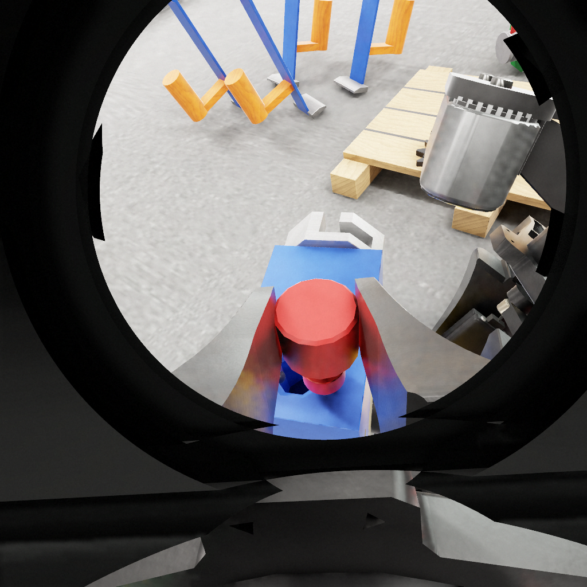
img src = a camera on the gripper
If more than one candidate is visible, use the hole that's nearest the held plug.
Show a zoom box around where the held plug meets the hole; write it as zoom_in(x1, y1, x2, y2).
zoom_in(250, 280, 430, 460)
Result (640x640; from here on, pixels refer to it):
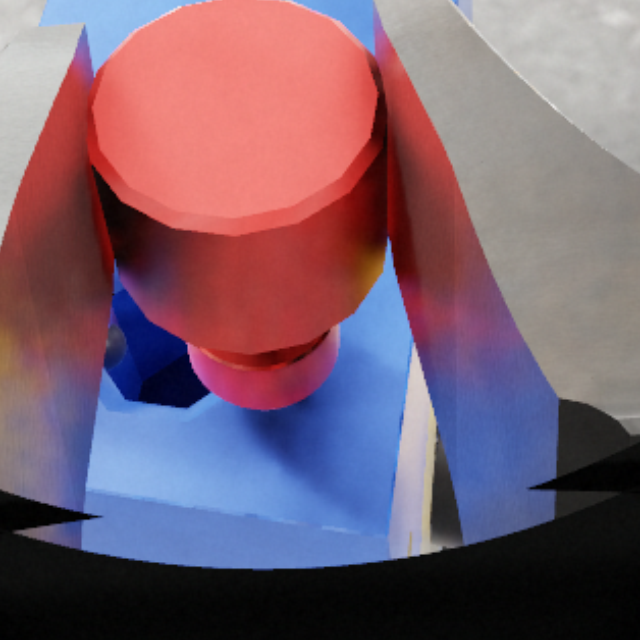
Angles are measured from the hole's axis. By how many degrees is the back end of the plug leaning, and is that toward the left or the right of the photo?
4°, toward the right.
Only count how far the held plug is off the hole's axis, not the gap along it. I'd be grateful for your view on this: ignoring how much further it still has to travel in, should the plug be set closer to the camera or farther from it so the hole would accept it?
farther
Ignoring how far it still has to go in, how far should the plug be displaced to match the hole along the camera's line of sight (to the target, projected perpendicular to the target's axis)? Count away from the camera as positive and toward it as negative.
+8.7 mm
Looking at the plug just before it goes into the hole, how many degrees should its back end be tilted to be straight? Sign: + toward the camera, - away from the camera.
+2°
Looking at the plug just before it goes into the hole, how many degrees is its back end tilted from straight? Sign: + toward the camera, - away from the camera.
-2°
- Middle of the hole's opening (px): (169,325)
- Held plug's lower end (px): (265,359)
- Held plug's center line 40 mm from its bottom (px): (237,129)
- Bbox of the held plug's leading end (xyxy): [203, 305, 328, 416]
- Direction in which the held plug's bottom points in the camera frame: [0.12, 0.66, 0.74]
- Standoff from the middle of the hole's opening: 2.1 mm
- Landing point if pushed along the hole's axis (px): (268,368)
